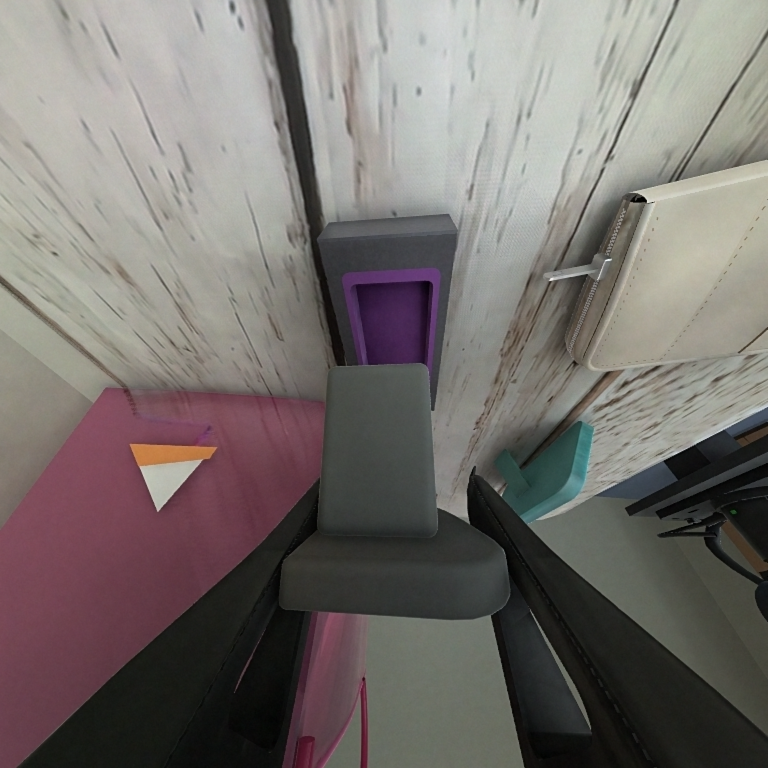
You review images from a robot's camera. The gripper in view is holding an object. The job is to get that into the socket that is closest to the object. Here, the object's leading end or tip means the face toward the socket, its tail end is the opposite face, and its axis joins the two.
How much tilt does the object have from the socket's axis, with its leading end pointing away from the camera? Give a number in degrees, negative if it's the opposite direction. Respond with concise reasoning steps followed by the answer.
If it were straight, the object would be seen about 48° from end-on
It's seen about 75° from end-on
Its tail end leans 75 - 48 = 27° away from the camera, so its leading end points towards the camera
Answer: -27
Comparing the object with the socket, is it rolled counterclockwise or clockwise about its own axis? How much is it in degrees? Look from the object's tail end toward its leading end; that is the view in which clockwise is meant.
Counterclockwise, 1°
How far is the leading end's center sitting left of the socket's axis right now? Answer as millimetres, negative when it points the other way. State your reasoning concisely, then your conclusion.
Leading end at (385,389), socket at (394,346)
Gap along the axis ≈ 32.7 mm
Pushed straight in, it lands at (387,346)
Its miss has a component of 6.2 px left
Scale that way ≈ 1.77 px/mm
Offset = 6.2 / 1.77 = 3.5 mm
Answer: 3.5
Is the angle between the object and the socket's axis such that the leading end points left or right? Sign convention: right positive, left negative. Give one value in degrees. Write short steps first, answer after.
Leading end at (385,389)
50 mm back along its center line: (386,506)
If it were straight, that would be at (379,502)
The difference has a component of 6.5 px right
At about 2.69 px/mm, that's 6.5 / 2.69 = 2.4 mm
Its tail end leans asin(2.4 / 50) = 3° that way, so its leading end points left
Answer: -3
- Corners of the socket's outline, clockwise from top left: (348,284), (433,280), (425,390), (367,390)
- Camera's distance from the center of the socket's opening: 13.9 cm
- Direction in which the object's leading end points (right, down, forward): [0.00, -0.96, 0.29]
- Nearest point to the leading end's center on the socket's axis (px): (392,390)
